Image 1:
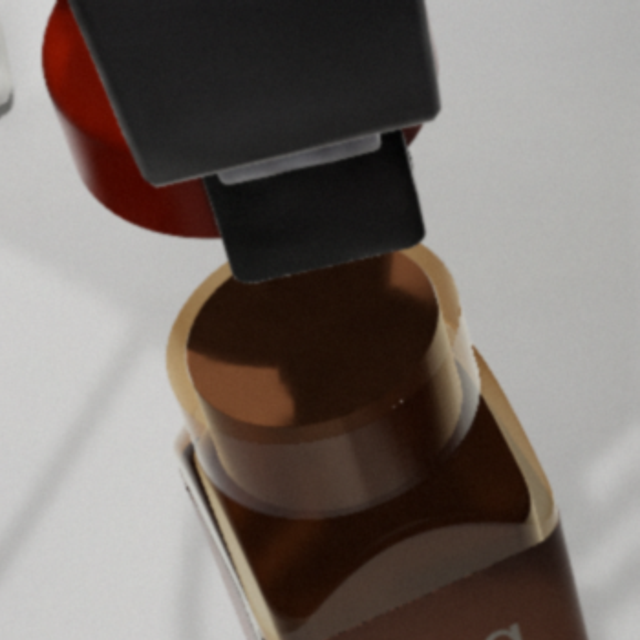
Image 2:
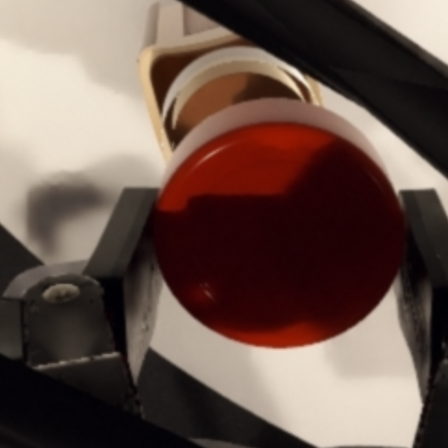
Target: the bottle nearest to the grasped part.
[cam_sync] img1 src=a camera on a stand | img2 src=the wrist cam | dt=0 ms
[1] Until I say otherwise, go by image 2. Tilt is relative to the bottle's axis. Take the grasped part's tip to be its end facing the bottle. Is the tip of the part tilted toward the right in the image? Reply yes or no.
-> yes

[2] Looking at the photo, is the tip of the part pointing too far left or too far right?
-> It's pointing too far right.

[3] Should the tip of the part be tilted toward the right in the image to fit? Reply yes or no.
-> no

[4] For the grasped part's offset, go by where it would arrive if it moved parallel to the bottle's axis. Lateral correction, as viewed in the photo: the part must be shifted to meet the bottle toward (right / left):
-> Left

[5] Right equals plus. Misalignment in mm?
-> 3.0 mm

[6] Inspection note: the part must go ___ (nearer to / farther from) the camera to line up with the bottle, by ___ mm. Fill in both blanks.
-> Nearer to, 2.0 mm
